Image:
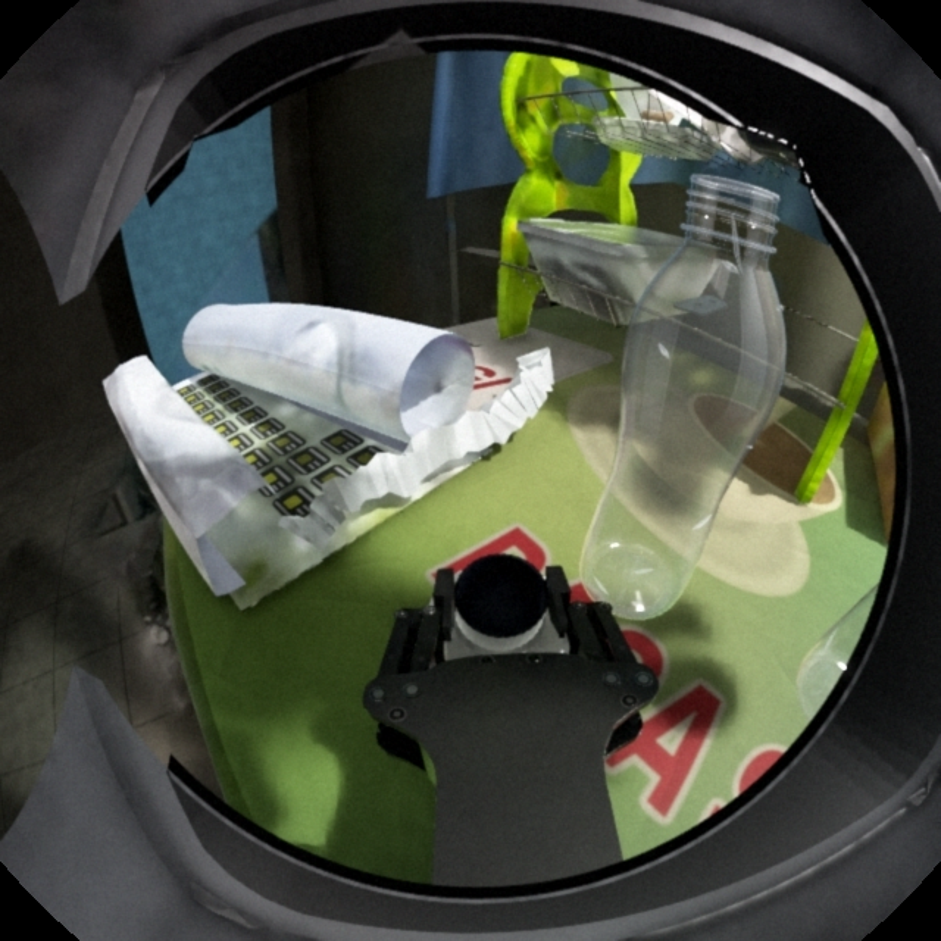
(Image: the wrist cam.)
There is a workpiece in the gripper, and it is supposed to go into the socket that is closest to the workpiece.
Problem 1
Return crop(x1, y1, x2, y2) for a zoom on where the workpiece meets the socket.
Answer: crop(380, 540, 550, 710)
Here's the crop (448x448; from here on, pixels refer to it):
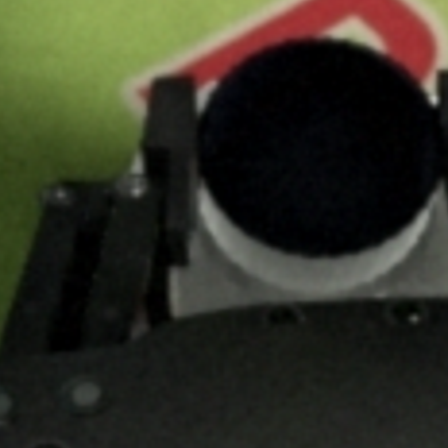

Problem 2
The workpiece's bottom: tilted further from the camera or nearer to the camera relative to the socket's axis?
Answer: Further

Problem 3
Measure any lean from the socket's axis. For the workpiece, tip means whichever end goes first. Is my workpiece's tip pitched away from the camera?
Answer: Yes.

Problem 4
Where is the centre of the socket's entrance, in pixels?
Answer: (314, 201)

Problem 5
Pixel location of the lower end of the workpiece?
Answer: (314, 187)

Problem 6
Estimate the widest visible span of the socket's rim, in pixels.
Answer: 245 px

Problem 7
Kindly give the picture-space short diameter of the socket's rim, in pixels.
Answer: 202 px

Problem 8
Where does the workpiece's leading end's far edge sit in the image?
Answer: (324, 90)

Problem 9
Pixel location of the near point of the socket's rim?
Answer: (304, 309)

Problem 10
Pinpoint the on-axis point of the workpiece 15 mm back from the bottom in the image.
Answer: (319, 151)

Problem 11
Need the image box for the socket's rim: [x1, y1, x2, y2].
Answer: [191, 105, 436, 309]

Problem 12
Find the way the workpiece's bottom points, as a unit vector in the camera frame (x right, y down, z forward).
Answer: [0.01, 0.68, 0.74]

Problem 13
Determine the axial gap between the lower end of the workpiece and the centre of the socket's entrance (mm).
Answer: 5.9 mm

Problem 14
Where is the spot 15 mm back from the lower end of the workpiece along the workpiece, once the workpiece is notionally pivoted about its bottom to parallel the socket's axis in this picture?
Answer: (319, 138)

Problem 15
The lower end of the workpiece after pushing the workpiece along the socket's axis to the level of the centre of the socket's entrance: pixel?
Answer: (313, 205)

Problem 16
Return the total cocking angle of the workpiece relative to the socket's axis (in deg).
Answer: 9.6°
